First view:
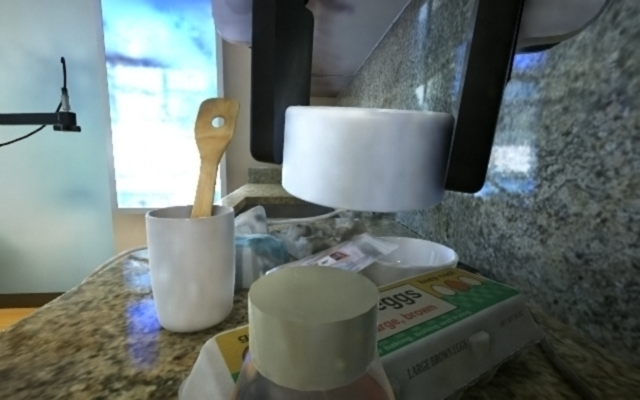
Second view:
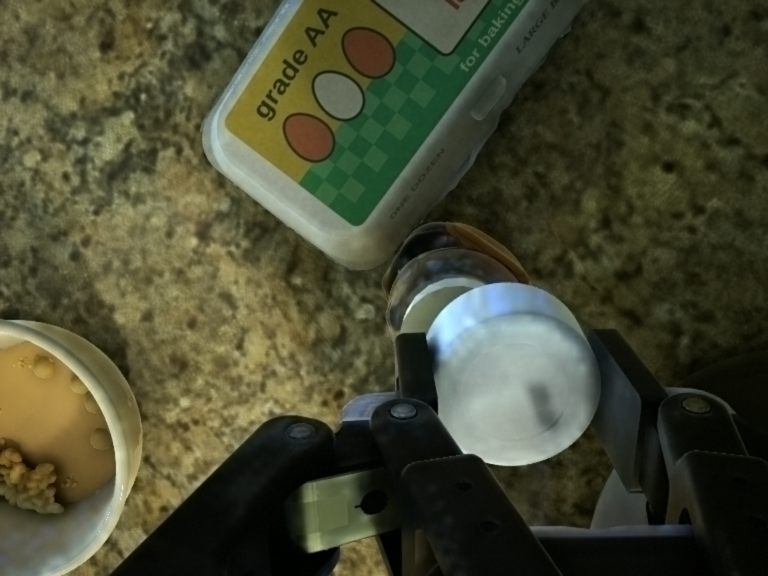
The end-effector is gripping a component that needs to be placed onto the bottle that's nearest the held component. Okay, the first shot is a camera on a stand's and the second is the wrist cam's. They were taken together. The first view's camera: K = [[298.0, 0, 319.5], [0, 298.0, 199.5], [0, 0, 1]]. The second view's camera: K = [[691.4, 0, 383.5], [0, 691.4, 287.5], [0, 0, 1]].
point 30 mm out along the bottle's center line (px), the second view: (457, 373)
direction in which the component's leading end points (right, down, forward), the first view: [-0.04, 0.95, 0.31]

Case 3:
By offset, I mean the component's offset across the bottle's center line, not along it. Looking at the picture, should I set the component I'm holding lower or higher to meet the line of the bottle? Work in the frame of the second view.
lower

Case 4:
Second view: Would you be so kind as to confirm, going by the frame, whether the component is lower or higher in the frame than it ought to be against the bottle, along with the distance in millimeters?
Higher, 4 mm
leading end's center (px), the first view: (361, 185)
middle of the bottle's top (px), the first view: (313, 288)

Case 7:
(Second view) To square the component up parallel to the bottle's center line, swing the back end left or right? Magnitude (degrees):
5° left

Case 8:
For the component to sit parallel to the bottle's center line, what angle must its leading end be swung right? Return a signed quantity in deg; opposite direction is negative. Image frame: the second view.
5
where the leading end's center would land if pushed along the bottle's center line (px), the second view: (497, 333)
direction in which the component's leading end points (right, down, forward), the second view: [0.02, -0.32, 0.95]
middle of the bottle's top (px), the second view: (457, 344)
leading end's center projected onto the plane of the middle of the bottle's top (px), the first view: (357, 289)

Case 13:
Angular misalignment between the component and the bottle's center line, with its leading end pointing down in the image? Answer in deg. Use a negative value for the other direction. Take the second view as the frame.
-9

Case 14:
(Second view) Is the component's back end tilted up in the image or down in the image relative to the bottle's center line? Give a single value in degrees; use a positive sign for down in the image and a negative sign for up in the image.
9
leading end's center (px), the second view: (503, 358)
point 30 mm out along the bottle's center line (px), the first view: (314, 179)
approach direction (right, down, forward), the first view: [-0.01, 0.99, 0.14]
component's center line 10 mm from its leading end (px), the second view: (509, 376)
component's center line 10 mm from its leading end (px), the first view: (364, 146)

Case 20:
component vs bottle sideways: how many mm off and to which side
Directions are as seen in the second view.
12 mm, right
